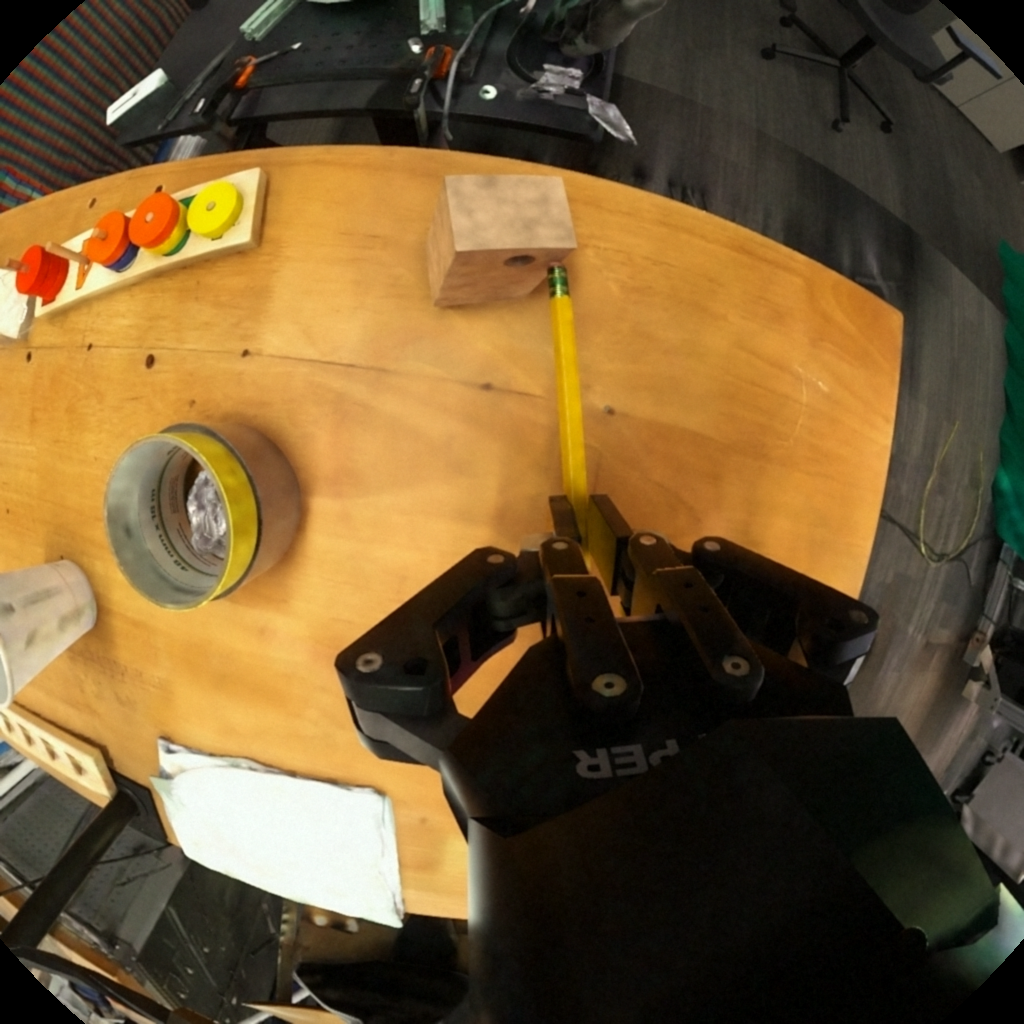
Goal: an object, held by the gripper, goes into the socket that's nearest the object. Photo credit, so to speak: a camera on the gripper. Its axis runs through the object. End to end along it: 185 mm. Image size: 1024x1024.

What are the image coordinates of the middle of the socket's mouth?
(519, 261)

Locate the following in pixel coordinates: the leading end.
(556, 263)

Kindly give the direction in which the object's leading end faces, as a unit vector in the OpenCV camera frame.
[-0.05, -1.00, 0.03]

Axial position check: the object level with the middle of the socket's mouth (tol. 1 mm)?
Yes

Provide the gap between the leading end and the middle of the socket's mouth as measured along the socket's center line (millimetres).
0.7 mm

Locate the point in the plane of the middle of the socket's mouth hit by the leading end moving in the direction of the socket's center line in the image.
(555, 261)

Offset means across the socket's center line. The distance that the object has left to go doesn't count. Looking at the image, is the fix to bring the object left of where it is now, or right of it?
The fix is to bring it left.

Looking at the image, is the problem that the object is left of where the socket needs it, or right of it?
It's right of it.

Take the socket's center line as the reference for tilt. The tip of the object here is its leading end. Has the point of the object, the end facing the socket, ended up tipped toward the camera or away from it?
Away from it

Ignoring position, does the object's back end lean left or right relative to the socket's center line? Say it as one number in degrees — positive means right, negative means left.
-5

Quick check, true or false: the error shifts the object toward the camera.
False

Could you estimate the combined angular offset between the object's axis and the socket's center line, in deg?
13 degrees
